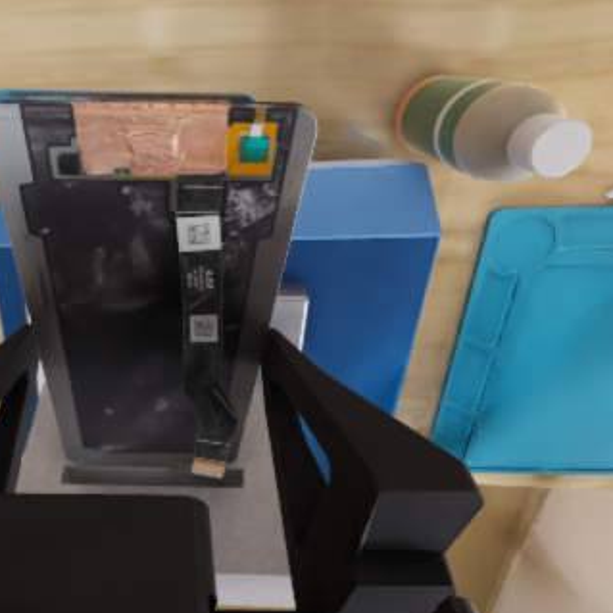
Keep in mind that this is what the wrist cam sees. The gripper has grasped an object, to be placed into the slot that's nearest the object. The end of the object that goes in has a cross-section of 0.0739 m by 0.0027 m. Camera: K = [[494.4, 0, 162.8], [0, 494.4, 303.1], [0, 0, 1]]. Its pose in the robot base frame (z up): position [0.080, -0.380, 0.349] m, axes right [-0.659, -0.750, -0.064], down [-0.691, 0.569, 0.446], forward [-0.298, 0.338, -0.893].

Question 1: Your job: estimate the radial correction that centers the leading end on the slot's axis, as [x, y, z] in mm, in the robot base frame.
[-1.4, 0.6, 4.4]

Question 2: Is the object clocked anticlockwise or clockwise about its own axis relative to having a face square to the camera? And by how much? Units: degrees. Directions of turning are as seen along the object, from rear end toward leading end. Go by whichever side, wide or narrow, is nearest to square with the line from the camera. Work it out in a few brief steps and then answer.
Across its leading end, its midline runs from (71, 460) to (229, 462)
Square to the camera, that would run from (71, 461) to (229, 460)
So it's rolled about 1° clockwise
So: Clockwise, 1°

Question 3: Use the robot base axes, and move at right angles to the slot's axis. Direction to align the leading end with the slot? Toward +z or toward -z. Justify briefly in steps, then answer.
Move to the right ≈ -0.5 mm, along [-0.57, -0.80, -0.20]
Move away from the viewer ≈ -4.7 mm, along [0.37, -0.03, -0.93]
z: -0.5 × -0.2 + -4.7 × -0.93 = 4.5 mm
So: +z

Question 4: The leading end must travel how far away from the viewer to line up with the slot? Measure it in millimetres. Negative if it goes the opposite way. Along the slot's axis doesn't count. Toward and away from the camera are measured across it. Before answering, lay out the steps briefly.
Leading end at (150, 461), slot at (151, 476)
Gap along the axis ≈ 4.7 mm
Pushed straight in, it lands at (151, 466)
Its miss has a component of 9.9 px away from the viewer
Scale that way ≈ 2.14 px/mm
Offset = 9.9 / 2.14 = 4.6 mm
So: -4.6

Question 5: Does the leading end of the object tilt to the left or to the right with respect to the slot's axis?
Left

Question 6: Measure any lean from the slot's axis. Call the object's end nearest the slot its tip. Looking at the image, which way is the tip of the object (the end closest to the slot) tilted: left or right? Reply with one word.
left

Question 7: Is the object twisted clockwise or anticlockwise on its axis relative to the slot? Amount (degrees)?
Anticlockwise, 2°

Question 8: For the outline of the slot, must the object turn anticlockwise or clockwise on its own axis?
Clockwise
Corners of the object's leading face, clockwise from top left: (72, 457), (229, 459), (229, 465), (71, 463)
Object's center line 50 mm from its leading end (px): (150, 394)
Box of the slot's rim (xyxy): [60, 465, 244, 488]
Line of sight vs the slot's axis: 26°
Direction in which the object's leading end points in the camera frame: [-0.02, 0.71, 0.70]
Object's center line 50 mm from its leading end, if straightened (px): (140, 394)
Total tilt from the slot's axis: 4°
